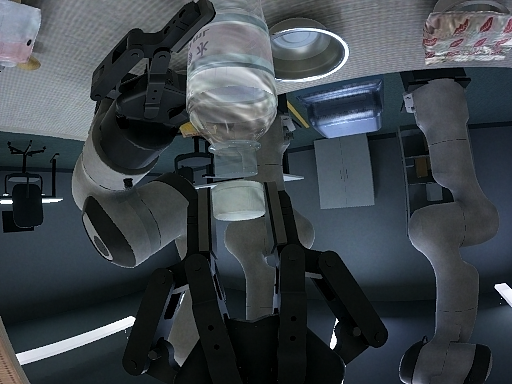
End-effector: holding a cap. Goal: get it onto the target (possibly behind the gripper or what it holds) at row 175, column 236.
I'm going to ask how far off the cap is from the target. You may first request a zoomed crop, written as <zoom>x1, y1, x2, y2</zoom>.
<zoom>190, 140, 290, 240</zoom>
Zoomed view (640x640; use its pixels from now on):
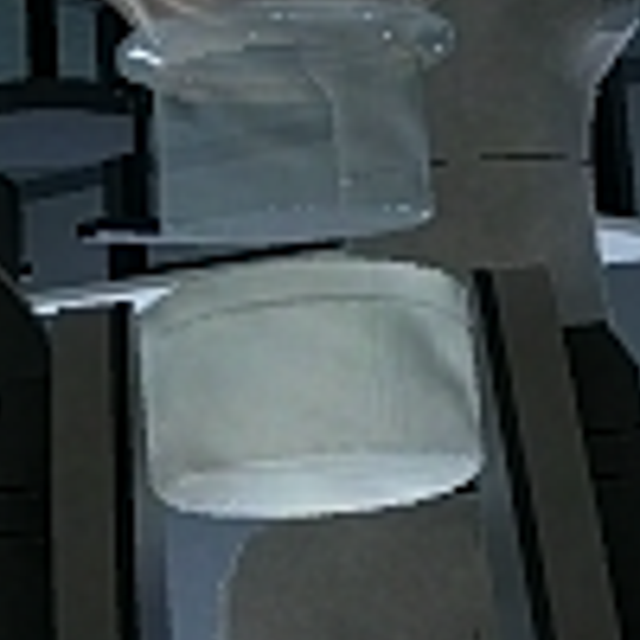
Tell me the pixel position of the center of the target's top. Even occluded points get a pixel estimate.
(297, 228)
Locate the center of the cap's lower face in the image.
(302, 314)
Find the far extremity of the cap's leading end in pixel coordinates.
(306, 358)
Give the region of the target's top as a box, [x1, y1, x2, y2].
[161, 208, 433, 246]
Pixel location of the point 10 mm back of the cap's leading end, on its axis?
(311, 420)
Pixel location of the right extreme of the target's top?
(433, 218)
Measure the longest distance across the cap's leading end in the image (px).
330
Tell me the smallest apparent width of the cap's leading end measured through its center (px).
99
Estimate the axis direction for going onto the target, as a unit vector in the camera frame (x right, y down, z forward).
[-0.08, -1.00, 0.04]
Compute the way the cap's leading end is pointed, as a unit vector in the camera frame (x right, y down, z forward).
[-0.10, -0.96, 0.27]
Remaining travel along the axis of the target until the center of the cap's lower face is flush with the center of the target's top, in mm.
7.9 mm
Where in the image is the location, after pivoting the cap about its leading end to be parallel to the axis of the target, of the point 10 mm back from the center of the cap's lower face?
(311, 423)
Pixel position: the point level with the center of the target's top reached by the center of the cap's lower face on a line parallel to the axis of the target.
(296, 228)
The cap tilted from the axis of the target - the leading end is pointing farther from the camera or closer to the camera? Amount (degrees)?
14° farther
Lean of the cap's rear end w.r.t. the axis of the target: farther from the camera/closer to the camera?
Closer
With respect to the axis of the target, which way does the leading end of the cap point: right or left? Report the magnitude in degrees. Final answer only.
0°
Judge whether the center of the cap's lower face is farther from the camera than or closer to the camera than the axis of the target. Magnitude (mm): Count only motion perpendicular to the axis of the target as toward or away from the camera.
Hard to tell from this view: probably between 14.0 mm closer and 8.0 mm farther. A closer look or another angle would help.
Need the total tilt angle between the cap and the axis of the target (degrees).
14
